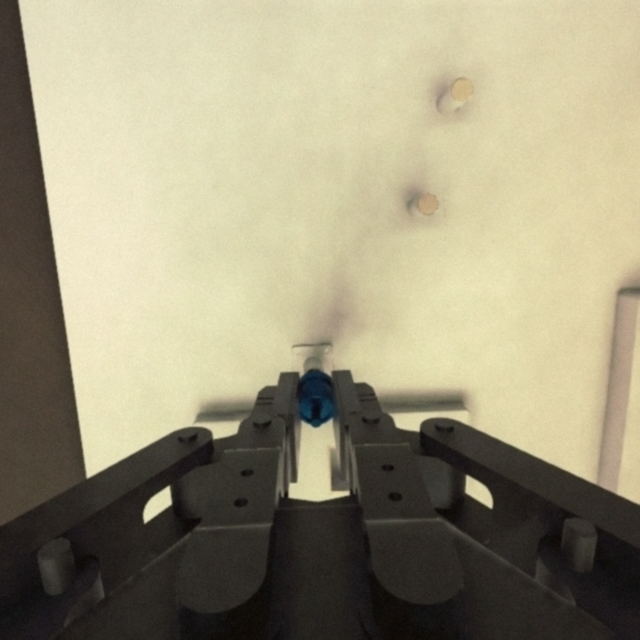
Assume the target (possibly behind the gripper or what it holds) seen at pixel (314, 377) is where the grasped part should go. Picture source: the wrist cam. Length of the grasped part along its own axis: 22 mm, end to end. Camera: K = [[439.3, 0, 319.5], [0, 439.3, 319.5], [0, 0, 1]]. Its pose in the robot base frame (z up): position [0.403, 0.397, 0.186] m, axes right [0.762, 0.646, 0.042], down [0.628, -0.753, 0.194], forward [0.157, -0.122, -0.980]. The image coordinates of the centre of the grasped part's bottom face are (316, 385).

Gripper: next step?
Swing the grasped part's tail end 3° right and 16° closer to the camera, pivoting on its leading end. Move the grasped part 2 mm closer to the camera. Then push it straight on.
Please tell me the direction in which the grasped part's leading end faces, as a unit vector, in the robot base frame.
[-0.16, 0.23, -0.96]
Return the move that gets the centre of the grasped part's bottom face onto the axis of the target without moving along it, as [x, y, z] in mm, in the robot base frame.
[-1.5, 1.2, 0.0]
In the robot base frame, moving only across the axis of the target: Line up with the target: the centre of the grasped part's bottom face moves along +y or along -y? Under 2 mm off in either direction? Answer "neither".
neither
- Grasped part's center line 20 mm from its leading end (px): (316, 420)
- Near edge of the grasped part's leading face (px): (314, 369)
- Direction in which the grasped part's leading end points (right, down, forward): [-0.02, -0.46, 0.89]
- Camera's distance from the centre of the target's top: 17.1 cm
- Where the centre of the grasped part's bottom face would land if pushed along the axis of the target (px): (315, 382)
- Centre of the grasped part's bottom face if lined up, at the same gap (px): (315, 380)
